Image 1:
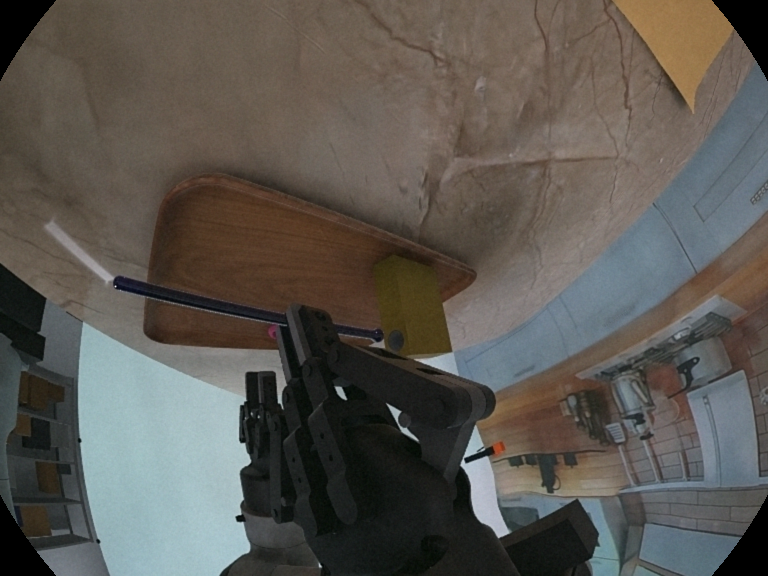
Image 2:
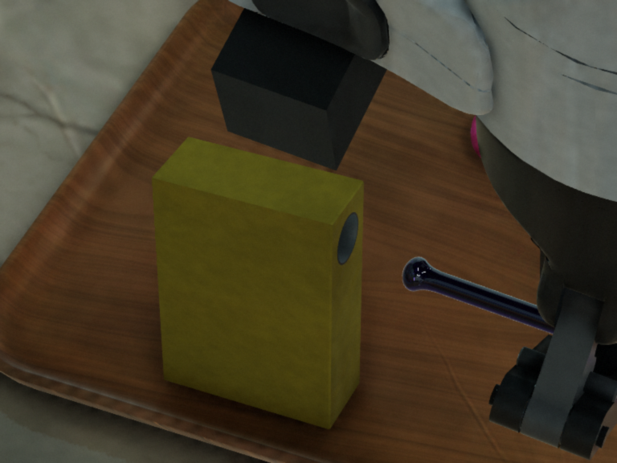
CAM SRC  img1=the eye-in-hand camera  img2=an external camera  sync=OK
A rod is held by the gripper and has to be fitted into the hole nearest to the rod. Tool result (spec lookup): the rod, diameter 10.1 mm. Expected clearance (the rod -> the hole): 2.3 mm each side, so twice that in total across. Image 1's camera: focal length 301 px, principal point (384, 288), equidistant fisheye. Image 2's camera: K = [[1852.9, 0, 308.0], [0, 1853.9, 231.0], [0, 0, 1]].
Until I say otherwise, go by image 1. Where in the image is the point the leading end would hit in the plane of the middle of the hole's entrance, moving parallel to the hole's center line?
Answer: (400, 336)

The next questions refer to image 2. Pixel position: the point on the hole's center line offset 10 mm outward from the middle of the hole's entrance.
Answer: (379, 247)

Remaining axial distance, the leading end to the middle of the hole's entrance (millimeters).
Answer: 19.5 mm

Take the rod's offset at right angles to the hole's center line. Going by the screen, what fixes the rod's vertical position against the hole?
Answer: Bring it higher

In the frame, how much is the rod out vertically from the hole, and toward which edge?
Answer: 4.5 mm, toward the bottom edge

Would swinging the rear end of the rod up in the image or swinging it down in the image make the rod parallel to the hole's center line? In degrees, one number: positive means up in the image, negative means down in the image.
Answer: 4.4

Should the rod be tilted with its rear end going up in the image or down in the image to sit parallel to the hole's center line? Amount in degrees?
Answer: up, 4.4°

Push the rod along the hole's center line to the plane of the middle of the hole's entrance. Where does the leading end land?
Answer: (341, 253)

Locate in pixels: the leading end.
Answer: (404, 269)

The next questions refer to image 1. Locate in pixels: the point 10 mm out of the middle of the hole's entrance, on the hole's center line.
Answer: (386, 340)

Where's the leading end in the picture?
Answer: (381, 336)

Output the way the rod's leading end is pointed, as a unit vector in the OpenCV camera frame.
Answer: [0.67, 0.22, 0.71]

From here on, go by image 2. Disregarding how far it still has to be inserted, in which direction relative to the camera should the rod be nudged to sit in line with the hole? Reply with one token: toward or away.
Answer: away

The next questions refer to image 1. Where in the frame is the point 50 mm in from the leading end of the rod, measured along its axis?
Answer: (321, 326)

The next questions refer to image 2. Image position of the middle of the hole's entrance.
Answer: (347, 238)

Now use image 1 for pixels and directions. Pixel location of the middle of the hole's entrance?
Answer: (395, 340)

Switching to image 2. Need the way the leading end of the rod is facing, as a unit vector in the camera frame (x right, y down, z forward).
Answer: [-0.90, -0.32, 0.30]

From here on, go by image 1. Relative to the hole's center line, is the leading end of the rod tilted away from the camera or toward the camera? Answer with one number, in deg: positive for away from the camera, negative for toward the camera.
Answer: 0.6
